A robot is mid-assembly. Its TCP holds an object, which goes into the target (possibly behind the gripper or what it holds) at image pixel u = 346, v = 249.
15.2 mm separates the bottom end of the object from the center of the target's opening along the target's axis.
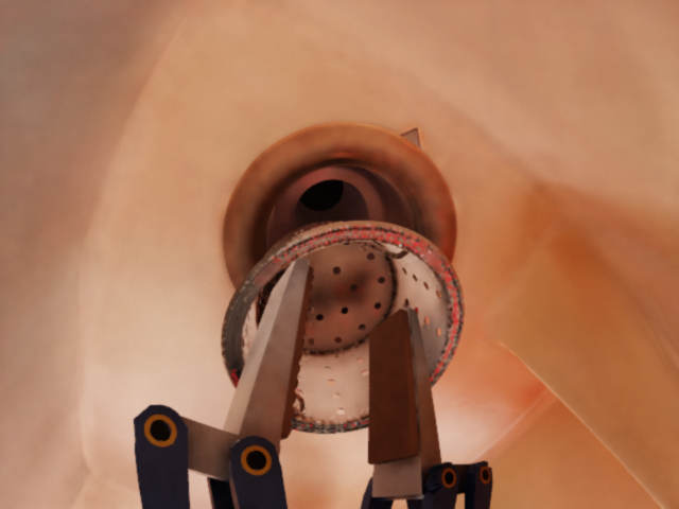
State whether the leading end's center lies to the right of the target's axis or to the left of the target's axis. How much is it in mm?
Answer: 13.2 mm left

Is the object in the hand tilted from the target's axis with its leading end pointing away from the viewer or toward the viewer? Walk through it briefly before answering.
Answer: Leading end at x=327, y=294
30 mm back along its center line: x=345, y=330
If it were straight, that would be at x=335, y=336
The difference has a component of 2.6 px toward the viewer
At about 2.34 px/mm, that's 2.6 / 2.34 = 1.1 mm
Its back end leans asin(1.1 / 30) = 2° that way, so its leading end points away from the viewer
Answer: away

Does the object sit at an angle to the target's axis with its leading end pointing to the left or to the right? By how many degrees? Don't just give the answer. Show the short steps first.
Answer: Leading end at x=327, y=294
30 mm back along its center line: x=345, y=330
If it were straight, that would be at x=335, y=336
The difference has a component of 10.4 px to the right
At about 2.96 px/mm, that's 10.4 / 2.96 = 3.5 mm
Its back end leans asin(3.5 / 30) = 7° that way, so its leading end points to the left
Answer: 7 degrees left

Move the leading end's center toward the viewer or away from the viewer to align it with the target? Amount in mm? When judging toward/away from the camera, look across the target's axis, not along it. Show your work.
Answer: Leading end at x=327, y=294, target at x=346, y=249
Gap along the axis ≈ 15.2 mm
Pushed straight in, it lands at x=324, y=278
Its miss has a component of 21.6 px away from the viewer
Scale that way ≈ 1.98 px/mm
Offset = 21.6 / 1.98 = 10.9 mm
Answer: 10.9 mm toward
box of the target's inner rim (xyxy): [246, 149, 437, 331]
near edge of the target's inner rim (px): x=320, y=151
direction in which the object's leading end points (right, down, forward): [-0.23, -0.30, 0.93]
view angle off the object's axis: 27 degrees
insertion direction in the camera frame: [-0.13, -0.36, 0.92]
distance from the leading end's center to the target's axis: 17.1 mm
